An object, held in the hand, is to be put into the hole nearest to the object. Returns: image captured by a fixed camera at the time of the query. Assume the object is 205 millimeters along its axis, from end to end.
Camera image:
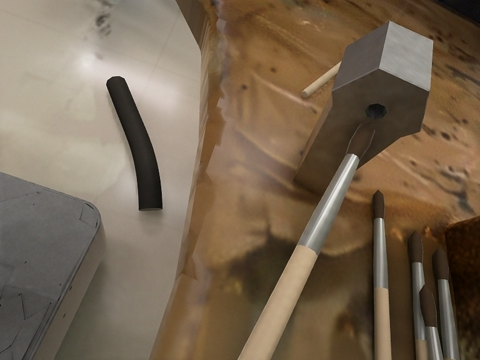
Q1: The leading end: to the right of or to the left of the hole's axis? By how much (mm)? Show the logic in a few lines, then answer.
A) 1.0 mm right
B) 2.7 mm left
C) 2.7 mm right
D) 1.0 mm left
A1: Leading end at (370, 121), hole at (375, 111)
Gap along the axis ≈ 2.7 mm
Pushed straight in, it lands at (371, 116)
Its miss has a component of 3.2 px to the left
Scale that way ≈ 3.14 px/mm
Offset = 3.2 / 3.14 = 1.0 mm
Final answer: D
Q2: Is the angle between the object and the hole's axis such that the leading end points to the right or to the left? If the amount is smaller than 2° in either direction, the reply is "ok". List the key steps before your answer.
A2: Leading end at (370, 121)
50 mm back along its center line: (311, 242)
If it were straight, that would be at (342, 251)
The difference has a component of 32.0 px to the left
At about 4.02 px/mm, that's 32.0 / 4.02 = 8.0 mm
Its back end leans asin(8.0 / 50) = 9° that way, so its leading end points to the right
Final answer: right
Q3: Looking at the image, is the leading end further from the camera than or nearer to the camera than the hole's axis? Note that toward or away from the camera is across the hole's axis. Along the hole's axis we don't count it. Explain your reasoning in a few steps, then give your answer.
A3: Leading end at (370, 121), hole at (375, 111)
Gap along the axis ≈ 2.7 mm
Pushed straight in, it lands at (371, 116)
Its miss has a component of 5.1 px further from the camera
Scale that way ≈ 2.32 px/mm
Offset = 5.1 / 2.32 = 2.2 mm
Final answer: further
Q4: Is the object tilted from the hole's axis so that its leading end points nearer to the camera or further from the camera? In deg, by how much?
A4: nearer, 1°
